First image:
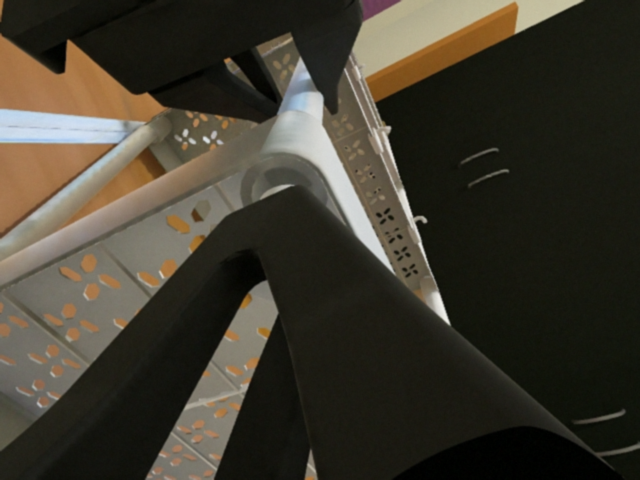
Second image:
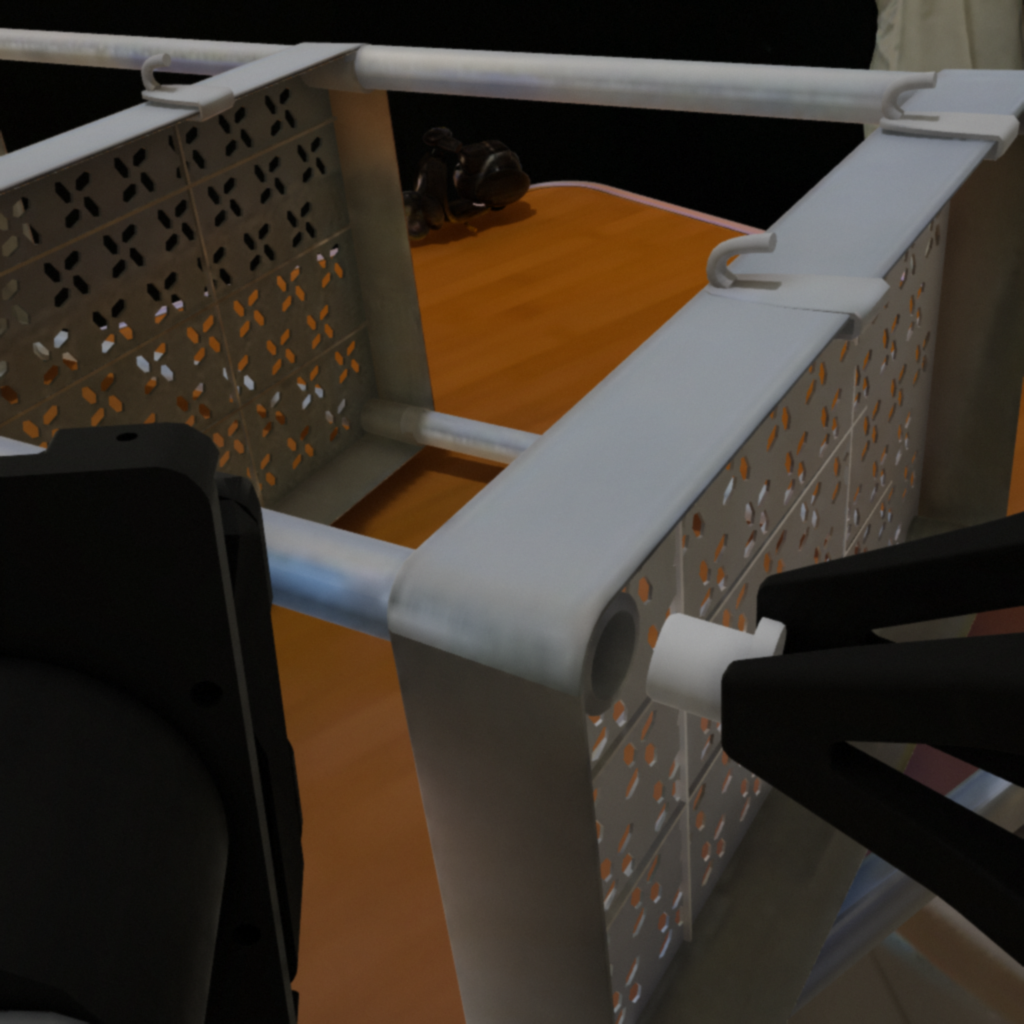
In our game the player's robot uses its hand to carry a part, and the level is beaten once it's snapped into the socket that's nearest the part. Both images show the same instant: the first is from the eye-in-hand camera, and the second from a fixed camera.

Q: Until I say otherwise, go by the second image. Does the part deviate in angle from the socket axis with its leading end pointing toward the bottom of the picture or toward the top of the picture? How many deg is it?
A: 0.5° up
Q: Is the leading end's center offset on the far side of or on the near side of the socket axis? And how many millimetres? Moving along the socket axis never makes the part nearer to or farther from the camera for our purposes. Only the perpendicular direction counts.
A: 2 mm to the near side
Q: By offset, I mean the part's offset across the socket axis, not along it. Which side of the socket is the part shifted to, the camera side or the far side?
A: The camera side, 2 mm.
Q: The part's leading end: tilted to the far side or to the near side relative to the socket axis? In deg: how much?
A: 11.9° to the near side
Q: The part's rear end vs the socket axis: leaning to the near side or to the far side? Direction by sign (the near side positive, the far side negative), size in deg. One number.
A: -11.9
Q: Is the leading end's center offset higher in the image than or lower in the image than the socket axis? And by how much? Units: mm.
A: 2 mm higher
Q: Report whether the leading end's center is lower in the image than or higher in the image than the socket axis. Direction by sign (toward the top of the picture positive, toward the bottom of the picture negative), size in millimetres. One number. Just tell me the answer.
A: 2
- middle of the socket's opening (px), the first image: (283,197)
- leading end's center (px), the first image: (292,209)
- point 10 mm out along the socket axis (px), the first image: (277,221)
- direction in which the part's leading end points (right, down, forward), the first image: [0.10, -0.70, 0.70]
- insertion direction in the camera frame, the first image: [0.03, -0.55, 0.83]
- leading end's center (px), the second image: (659,654)
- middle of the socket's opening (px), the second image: (613,655)
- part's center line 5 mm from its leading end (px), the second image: (693,665)
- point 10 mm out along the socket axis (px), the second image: (675,674)
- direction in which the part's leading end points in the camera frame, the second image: [-0.92, -0.27, 0.29]
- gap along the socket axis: 8 mm
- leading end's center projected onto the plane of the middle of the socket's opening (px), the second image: (611,640)
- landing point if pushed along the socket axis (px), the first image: (295,191)
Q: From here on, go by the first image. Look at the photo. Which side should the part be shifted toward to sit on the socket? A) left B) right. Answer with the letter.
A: A
